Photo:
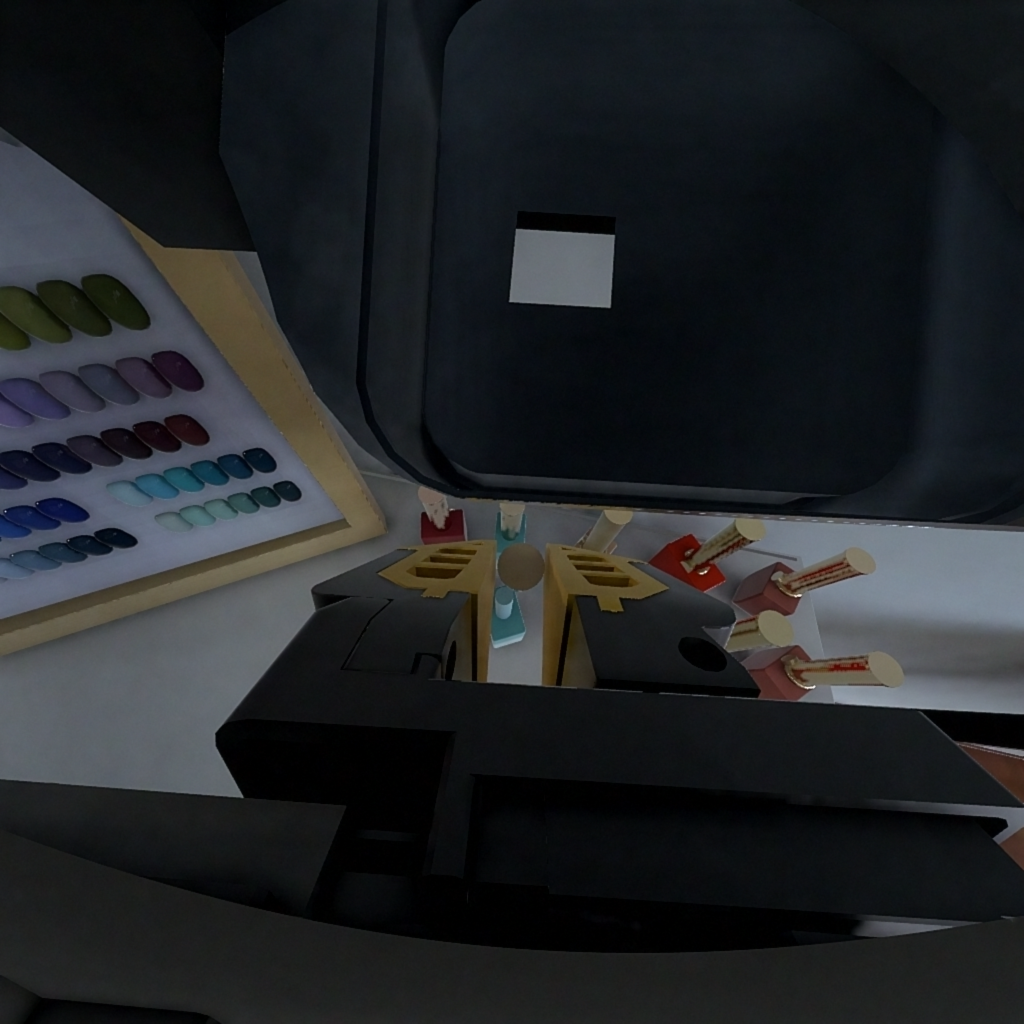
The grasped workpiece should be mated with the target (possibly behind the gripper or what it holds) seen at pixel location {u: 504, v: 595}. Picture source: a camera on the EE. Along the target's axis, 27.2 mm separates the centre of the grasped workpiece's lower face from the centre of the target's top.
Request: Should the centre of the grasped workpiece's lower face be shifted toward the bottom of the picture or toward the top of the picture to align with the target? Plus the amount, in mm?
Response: Down, 1.5 mm
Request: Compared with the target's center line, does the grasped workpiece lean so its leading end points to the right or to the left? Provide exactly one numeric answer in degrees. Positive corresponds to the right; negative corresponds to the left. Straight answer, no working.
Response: +2
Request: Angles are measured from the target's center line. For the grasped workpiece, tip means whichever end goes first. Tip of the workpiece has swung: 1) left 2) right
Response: 2
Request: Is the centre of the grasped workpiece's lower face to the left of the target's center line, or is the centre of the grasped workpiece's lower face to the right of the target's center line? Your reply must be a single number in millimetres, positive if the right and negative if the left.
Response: +5.3
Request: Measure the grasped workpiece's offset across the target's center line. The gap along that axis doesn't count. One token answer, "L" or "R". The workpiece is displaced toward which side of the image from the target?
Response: R
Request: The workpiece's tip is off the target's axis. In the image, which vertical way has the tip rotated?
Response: Up
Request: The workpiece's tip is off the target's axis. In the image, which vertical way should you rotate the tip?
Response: Down
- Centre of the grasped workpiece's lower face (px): (517, 577)
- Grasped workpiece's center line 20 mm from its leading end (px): (518, 573)
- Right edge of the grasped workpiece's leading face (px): (531, 577)
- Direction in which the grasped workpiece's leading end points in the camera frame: [-0.01, 0.27, 0.96]
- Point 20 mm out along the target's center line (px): (505, 585)
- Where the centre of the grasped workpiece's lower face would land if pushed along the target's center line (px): (514, 593)
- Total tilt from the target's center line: 13°
